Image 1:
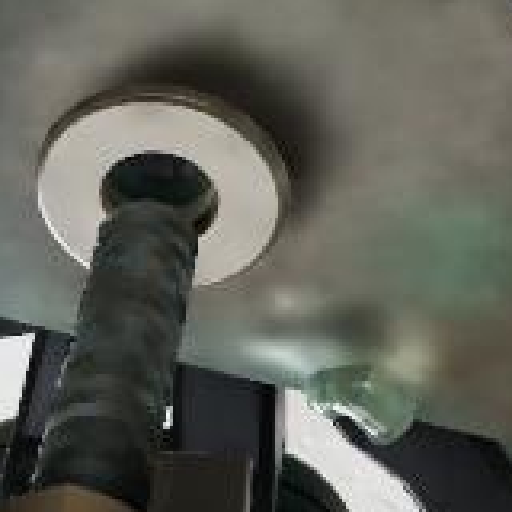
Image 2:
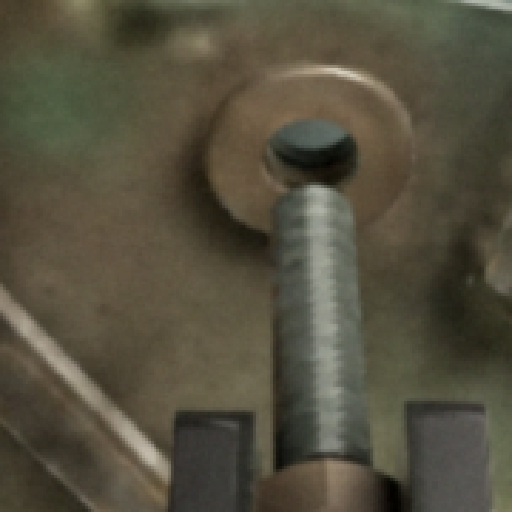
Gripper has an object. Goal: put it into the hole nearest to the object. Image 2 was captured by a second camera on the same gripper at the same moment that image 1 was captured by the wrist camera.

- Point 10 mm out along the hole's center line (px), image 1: (142, 271)
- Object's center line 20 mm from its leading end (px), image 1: (115, 384)
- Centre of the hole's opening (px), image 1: (159, 198)
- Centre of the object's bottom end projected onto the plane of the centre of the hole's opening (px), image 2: (308, 173)
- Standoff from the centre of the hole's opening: 8 mm
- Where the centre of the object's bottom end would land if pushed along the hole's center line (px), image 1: (161, 183)
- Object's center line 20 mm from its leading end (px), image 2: (317, 345)
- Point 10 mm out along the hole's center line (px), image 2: (314, 212)
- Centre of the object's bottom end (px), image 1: (149, 237)
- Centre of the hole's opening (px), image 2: (310, 160)
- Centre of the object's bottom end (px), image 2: (311, 212)
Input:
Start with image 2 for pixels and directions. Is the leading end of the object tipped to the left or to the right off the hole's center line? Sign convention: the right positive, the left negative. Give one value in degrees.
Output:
1
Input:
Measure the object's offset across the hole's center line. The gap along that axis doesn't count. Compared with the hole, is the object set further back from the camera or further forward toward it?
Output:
Further back
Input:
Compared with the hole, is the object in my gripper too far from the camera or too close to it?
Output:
It's too far from the camera.
